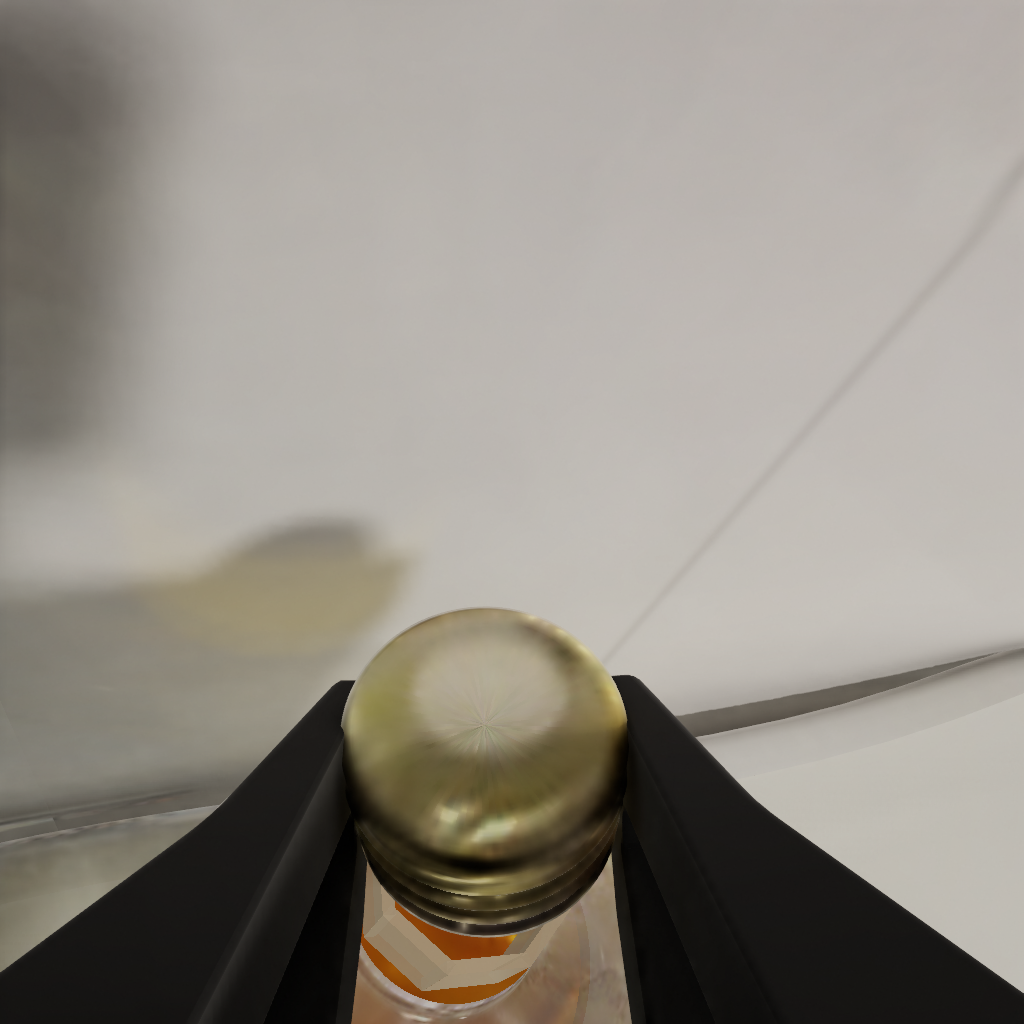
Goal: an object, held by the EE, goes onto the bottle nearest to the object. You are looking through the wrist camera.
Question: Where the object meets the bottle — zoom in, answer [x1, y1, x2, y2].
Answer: [300, 544, 780, 1024]
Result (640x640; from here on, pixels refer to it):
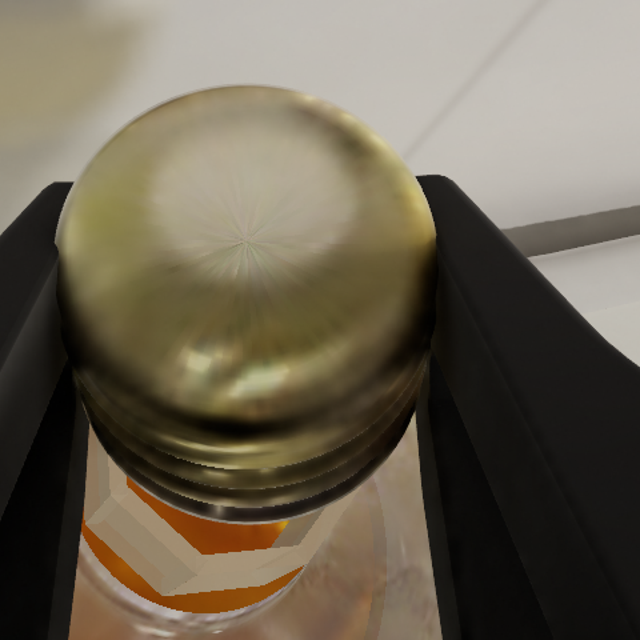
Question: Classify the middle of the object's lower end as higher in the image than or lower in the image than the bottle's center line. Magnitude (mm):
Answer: higher, 6 mm
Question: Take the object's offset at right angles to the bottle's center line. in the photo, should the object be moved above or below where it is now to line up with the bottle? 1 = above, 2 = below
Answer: 2
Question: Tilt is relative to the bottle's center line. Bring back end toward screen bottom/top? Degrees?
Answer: Toward screen bottom, 5°
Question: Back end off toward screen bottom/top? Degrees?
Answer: Toward screen top, 5°
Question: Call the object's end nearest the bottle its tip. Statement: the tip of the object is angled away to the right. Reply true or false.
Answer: true
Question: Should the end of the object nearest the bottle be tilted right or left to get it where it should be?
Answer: left
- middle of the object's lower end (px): (250, 341)
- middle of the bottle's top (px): (239, 427)
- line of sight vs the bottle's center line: 18°
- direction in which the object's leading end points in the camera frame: [-0.03, 0.59, 0.80]
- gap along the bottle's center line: 4 mm
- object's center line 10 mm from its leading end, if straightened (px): (282, 306)
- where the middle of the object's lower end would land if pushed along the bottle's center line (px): (238, 355)
